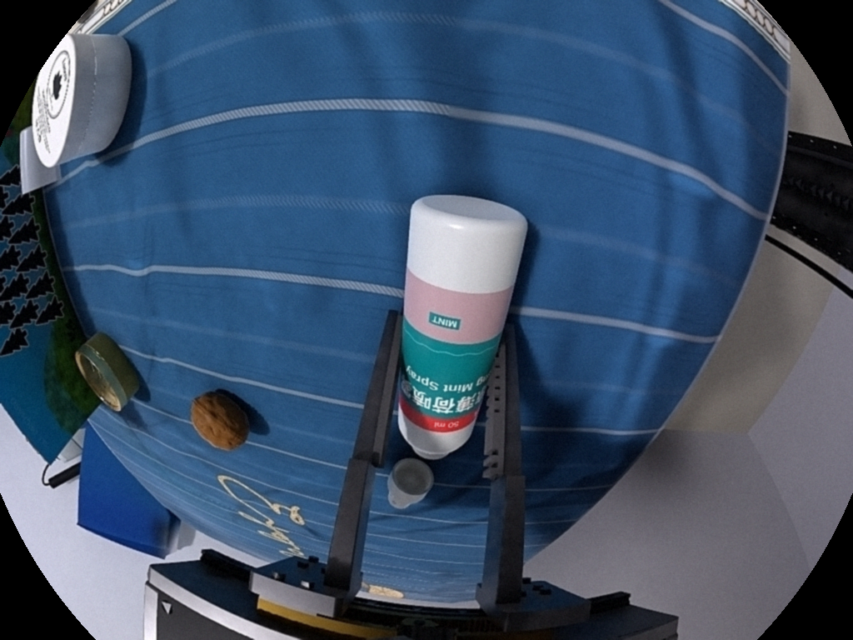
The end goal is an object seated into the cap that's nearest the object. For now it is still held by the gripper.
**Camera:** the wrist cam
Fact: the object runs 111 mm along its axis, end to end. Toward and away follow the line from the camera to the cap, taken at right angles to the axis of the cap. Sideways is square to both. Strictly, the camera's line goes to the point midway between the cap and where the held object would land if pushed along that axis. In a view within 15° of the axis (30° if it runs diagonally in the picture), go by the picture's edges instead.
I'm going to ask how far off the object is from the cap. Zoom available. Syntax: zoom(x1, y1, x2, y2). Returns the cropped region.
zoom(330, 280, 600, 550)
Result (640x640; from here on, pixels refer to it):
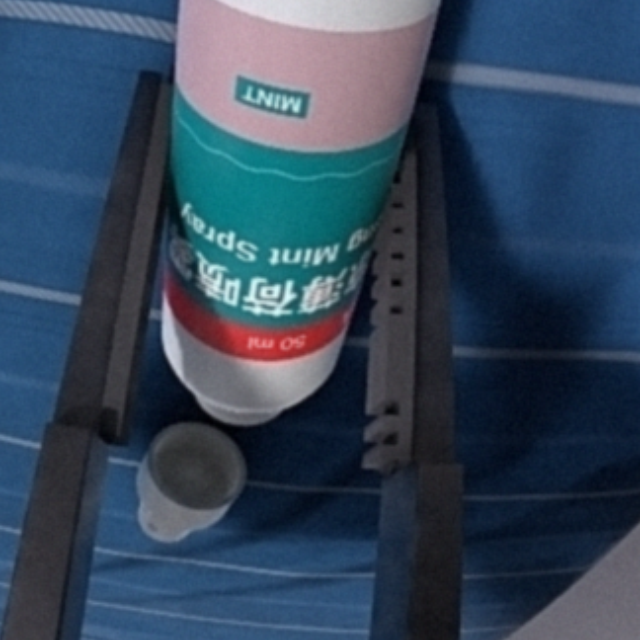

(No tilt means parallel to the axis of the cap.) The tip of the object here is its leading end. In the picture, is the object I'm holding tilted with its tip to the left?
No

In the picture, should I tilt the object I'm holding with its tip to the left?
Yes

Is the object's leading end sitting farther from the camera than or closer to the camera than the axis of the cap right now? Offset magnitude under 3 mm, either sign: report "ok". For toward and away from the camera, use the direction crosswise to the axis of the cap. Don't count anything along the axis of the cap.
ok

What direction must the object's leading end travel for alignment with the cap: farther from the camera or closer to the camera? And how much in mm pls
closer, 1.5 mm

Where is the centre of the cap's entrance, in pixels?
[197, 465]

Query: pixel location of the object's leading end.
[242, 383]

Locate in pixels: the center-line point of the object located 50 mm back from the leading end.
[273, 208]

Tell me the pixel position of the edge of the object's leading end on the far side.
[261, 349]

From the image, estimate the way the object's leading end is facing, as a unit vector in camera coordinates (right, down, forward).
[-0.09, 0.83, 0.55]

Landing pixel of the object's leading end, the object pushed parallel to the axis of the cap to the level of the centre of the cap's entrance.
[197, 459]

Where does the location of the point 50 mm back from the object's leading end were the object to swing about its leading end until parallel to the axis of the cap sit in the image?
[334, 216]

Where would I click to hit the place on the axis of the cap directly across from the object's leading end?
[241, 390]

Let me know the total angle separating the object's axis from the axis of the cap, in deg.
12 deg
